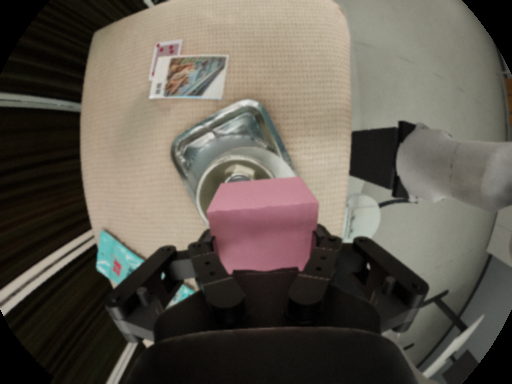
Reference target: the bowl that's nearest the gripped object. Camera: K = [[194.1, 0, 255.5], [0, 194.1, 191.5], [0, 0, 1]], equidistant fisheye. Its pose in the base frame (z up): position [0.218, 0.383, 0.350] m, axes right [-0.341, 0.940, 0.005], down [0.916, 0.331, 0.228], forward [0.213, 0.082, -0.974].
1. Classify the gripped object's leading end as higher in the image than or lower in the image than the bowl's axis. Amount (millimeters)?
higher, 17 mm
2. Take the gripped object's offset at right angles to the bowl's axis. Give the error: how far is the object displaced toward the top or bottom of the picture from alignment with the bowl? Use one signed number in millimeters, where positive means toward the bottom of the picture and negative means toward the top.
-17 mm
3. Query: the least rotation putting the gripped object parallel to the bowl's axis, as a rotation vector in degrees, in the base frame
[3, -8, 0]
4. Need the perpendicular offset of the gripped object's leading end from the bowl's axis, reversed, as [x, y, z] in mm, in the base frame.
[27.6, -26.7, 0.0]
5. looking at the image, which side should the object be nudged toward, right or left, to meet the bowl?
left
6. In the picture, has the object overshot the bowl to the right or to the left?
It has overshot to the right.
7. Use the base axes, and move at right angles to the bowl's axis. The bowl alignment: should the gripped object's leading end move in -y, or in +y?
-y
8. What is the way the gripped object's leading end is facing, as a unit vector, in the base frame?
[-0.13, -0.04, -0.99]
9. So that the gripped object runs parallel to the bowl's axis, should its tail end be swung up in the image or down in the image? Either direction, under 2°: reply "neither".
up
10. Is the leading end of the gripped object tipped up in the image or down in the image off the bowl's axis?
up
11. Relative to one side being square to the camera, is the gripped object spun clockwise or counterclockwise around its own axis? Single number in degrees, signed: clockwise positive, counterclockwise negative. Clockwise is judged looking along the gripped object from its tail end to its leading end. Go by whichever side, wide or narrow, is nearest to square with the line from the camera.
0.2
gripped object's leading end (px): [262, 214]
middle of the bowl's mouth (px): [237, 199]
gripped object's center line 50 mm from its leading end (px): [264, 247]
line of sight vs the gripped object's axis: 28.0°
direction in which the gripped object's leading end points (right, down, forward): [0.00, -0.36, 0.93]
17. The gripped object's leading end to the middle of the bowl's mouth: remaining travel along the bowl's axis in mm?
Hard to tell at this size: roughly 100 to 131 mm. A closer look would settle it.
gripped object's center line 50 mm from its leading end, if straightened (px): [264, 239]
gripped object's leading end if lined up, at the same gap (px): [226, 230]
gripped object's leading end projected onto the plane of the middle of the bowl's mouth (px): [259, 188]
